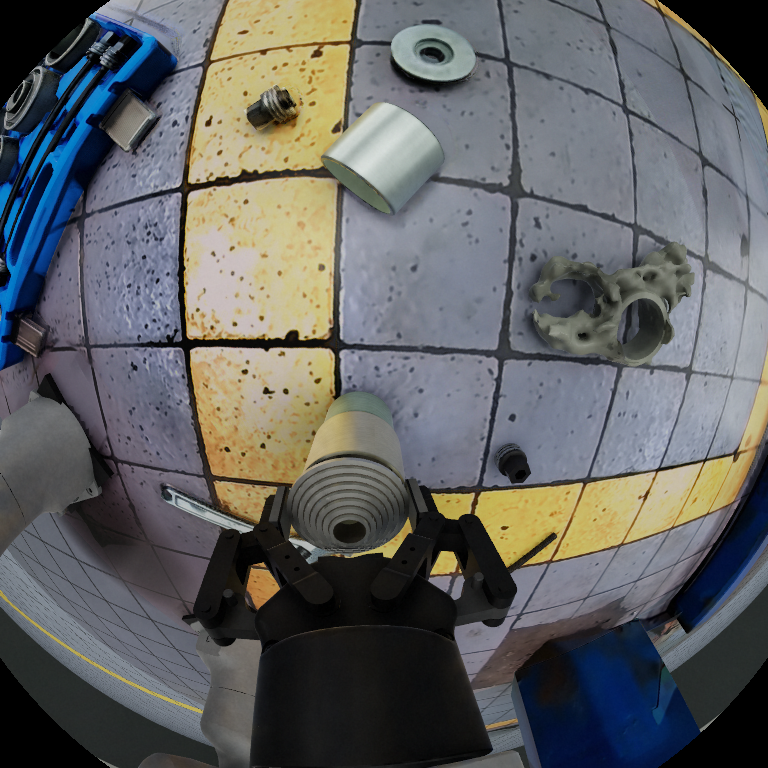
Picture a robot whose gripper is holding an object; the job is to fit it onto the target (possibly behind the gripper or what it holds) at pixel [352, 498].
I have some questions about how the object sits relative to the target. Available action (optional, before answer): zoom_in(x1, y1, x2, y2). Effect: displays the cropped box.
zoom_in(260, 370, 470, 580)
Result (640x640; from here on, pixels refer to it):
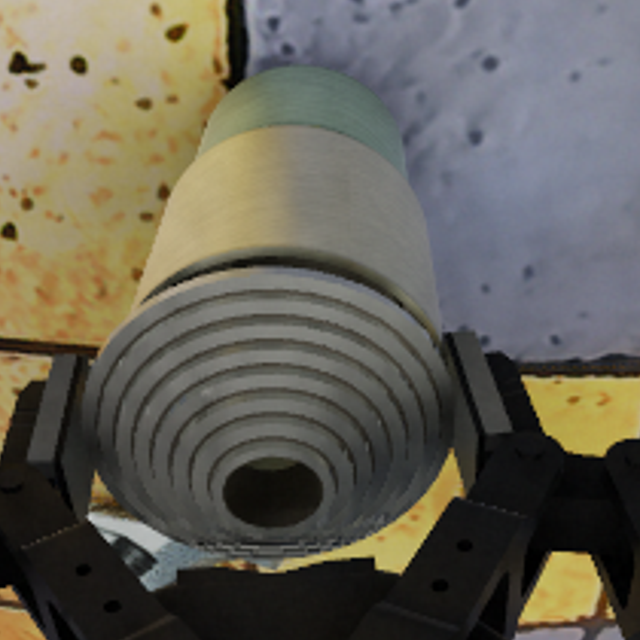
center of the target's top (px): (281, 391)
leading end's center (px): (269, 423)
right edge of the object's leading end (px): (451, 427)
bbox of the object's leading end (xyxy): [84, 265, 452, 549]
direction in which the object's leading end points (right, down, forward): [-0.12, -0.30, 0.95]
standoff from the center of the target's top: 7.5 mm
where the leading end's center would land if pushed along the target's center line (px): (271, 400)
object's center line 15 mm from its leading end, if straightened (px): (264, 474)
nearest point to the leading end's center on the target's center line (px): (280, 414)
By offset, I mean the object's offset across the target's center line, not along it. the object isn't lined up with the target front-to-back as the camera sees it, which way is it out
back, away from the camera
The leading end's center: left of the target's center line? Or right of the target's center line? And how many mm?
2.0 mm left
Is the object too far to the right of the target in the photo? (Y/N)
N
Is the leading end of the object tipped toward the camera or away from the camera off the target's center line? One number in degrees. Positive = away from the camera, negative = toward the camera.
+2
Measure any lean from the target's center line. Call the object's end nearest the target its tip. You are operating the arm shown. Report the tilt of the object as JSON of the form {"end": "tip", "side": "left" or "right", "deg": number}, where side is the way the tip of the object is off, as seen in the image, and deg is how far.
{"end": "tip", "side": "left", "deg": 5}
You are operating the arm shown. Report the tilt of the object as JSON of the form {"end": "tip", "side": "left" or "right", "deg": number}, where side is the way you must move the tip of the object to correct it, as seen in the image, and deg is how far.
{"end": "tip", "side": "right", "deg": 5}
